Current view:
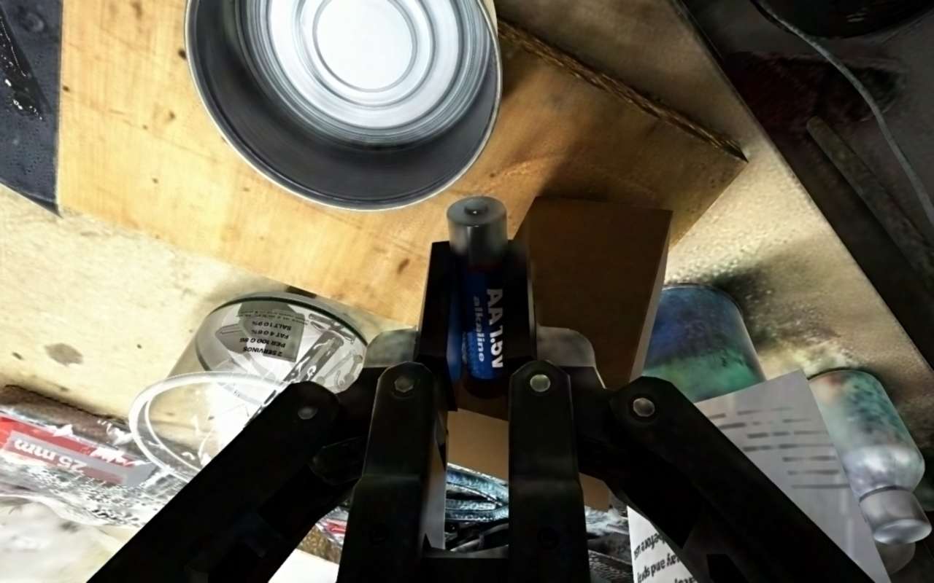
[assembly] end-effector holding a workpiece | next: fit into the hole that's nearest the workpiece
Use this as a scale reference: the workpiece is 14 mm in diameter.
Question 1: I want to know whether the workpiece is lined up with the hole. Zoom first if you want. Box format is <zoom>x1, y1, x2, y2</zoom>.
<zoom>380, 180, 600, 400</zoom>
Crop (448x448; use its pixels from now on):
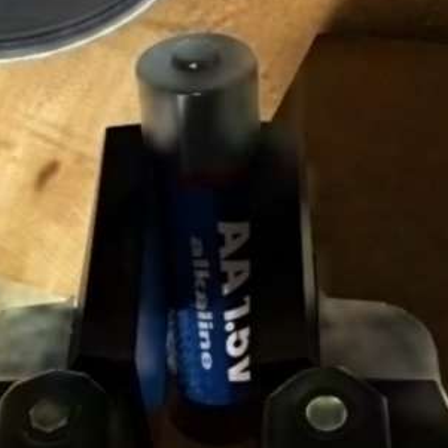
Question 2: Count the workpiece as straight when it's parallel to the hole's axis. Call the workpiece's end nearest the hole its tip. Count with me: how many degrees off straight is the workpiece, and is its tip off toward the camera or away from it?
6.6 degrees, toward the camera.
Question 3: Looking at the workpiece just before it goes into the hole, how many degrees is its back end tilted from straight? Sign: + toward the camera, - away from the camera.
-6.6°
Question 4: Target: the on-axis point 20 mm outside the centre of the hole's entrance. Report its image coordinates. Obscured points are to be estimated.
(205, 301)
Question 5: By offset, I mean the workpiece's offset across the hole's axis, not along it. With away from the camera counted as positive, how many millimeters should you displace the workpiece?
-1.8 mm
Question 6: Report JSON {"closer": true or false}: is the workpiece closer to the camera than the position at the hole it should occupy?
{"closer": false}
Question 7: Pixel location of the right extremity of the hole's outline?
(281, 385)
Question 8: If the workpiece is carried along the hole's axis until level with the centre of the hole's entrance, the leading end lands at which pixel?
(222, 386)
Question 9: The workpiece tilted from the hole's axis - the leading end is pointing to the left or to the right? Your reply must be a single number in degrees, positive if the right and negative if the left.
-4.8
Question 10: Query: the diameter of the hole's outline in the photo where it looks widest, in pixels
117
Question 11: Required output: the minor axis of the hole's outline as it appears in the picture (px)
93
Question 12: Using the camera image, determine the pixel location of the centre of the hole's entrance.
(223, 396)
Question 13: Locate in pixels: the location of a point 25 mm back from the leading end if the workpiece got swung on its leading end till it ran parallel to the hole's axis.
(195, 245)
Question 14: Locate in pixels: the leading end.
(219, 371)
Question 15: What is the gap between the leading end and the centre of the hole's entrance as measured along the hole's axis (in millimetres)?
3.5
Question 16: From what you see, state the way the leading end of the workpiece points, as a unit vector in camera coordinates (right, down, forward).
[0.08, 0.80, 0.60]
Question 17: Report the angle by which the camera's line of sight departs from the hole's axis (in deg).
38.0
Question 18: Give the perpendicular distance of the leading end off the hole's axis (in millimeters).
1.8
